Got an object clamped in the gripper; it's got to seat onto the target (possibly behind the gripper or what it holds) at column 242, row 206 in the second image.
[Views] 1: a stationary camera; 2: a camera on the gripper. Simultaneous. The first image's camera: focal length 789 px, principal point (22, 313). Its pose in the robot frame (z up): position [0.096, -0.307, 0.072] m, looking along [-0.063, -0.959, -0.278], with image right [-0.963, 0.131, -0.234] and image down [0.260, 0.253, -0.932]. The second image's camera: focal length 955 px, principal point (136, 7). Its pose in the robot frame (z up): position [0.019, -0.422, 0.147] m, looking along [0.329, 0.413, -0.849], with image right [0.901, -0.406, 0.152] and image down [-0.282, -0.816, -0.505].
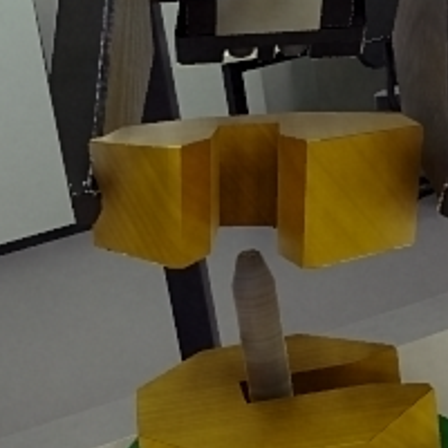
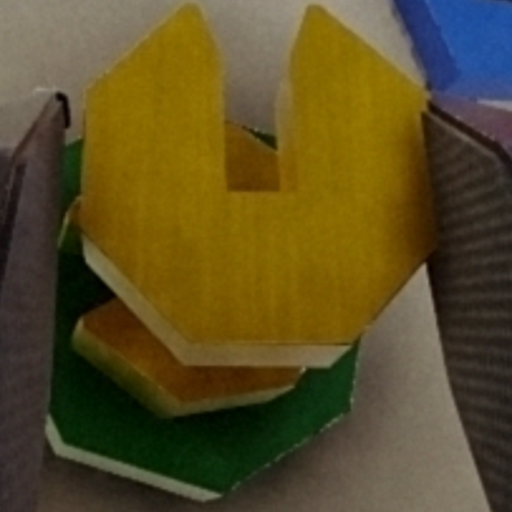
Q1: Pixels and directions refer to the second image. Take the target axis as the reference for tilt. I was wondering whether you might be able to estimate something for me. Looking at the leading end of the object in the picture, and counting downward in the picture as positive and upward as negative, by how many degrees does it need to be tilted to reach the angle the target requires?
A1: +1.8°
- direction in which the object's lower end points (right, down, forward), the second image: [0.01, 0.48, 0.87]
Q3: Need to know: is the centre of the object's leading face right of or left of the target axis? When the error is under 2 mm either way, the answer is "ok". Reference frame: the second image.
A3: ok
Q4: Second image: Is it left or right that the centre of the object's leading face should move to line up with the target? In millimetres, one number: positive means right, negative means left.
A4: 0
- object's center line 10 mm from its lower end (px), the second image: (257, 167)
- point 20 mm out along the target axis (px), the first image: (223, 100)
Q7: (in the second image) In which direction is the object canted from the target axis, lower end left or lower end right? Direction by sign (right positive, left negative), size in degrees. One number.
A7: 9.1
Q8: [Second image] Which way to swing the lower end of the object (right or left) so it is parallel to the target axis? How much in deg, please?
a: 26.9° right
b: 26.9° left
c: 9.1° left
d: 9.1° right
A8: c
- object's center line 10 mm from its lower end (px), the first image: (247, 151)
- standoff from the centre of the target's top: 4 mm
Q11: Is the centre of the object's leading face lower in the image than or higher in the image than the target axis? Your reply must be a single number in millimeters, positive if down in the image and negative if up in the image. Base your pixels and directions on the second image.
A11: 0
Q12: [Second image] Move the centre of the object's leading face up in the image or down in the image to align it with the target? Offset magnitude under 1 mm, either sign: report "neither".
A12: neither
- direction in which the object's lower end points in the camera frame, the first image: [0.07, 0.95, 0.30]
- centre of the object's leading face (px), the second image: (248, 197)
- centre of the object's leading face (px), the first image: (246, 232)
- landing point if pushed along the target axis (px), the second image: (240, 208)
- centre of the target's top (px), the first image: (249, 259)
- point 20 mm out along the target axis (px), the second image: (292, 139)
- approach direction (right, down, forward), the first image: [0.23, 0.93, 0.28]
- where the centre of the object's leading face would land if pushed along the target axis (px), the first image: (251, 259)
